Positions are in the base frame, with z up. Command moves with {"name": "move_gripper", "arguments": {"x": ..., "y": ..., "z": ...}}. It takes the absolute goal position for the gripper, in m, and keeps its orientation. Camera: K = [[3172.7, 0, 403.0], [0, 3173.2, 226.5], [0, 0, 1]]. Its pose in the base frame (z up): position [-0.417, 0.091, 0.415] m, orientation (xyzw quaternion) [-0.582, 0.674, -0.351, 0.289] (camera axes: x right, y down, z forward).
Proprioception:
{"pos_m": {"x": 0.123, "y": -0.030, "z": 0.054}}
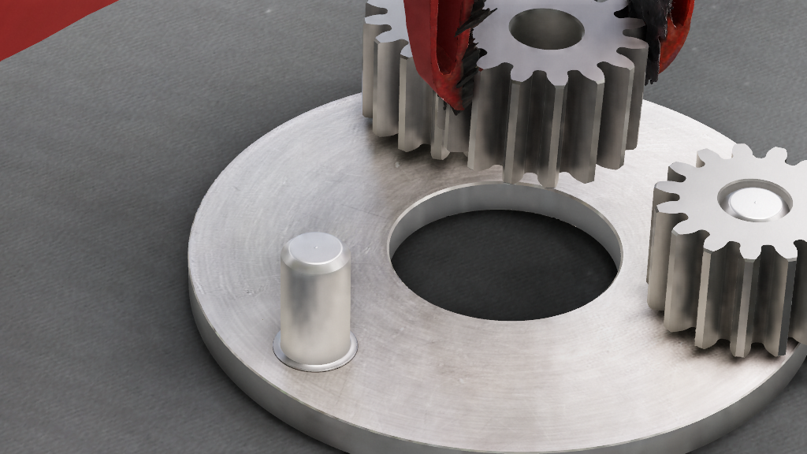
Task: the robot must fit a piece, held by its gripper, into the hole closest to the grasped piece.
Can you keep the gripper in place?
{"name": "move_gripper", "arguments": {"x": 0.123, "y": -0.030, "z": 0.054}}
